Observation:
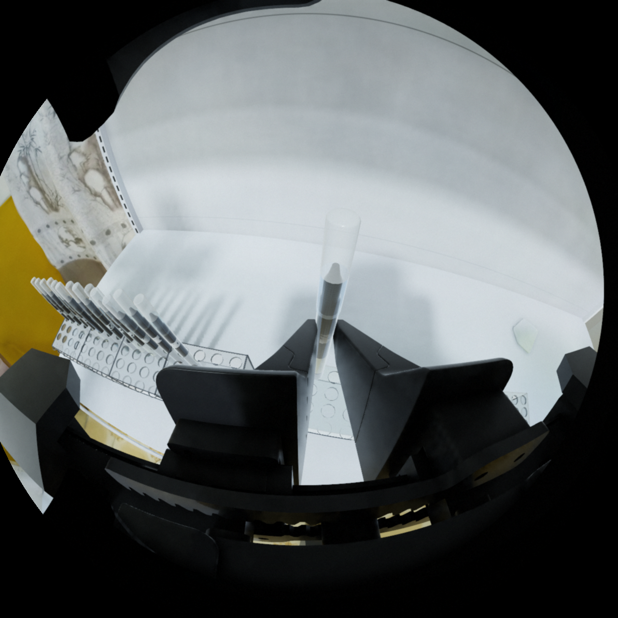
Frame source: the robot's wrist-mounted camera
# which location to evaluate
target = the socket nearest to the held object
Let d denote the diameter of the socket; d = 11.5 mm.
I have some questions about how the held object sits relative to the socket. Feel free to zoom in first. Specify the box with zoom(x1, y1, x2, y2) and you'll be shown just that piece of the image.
zoom(260, 320, 360, 420)
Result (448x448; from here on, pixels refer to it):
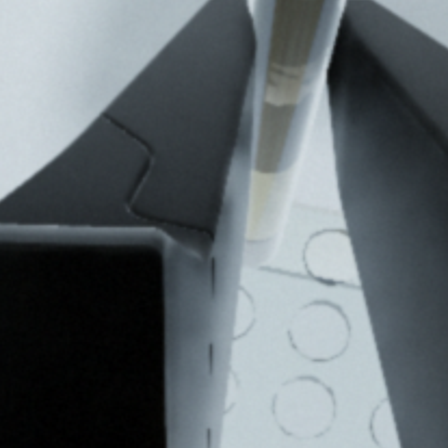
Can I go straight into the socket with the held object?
Not yet. Shift the held object 2 mm to the left and 5 mm nearer to the camera. Then guide it straight in.
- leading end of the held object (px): (251, 241)
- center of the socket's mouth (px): (224, 310)
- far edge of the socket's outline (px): (230, 281)
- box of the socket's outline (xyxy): [193, 281, 254, 339]
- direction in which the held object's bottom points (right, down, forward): [-0.03, 0.56, 0.83]
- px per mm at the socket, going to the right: 5.2
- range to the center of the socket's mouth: 20.2 cm
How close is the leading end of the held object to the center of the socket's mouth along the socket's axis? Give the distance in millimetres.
Unclear from nearly end-on: probably 15 to 37 mm. A look from the side would help.
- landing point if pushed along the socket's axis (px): (240, 289)
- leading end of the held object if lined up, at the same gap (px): (232, 265)
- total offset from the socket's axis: 5 mm
